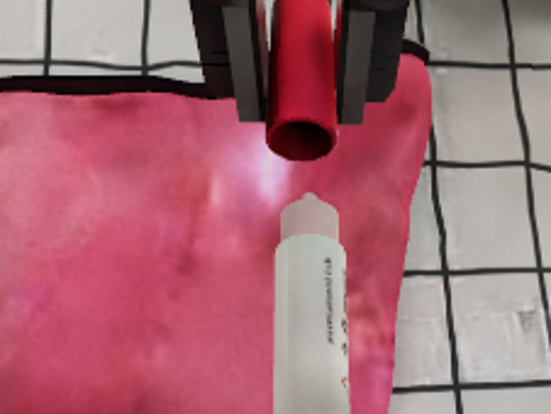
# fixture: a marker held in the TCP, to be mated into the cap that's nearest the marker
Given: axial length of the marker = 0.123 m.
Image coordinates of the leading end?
[309, 194]
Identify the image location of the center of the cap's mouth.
[301, 141]
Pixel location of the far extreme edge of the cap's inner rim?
[301, 160]
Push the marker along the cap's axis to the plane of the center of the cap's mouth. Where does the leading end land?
[309, 142]
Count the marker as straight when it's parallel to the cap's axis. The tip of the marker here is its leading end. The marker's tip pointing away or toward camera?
away
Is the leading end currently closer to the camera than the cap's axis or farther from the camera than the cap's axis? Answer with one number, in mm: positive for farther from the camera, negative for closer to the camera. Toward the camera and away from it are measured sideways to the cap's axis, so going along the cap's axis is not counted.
0.1
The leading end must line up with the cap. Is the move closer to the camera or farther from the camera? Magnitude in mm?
Closer, 0.1 mm
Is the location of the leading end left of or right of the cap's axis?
Right
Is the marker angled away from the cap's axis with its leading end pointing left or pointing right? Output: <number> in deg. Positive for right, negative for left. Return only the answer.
-0.4
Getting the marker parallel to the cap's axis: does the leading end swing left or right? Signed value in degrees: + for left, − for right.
-0.4
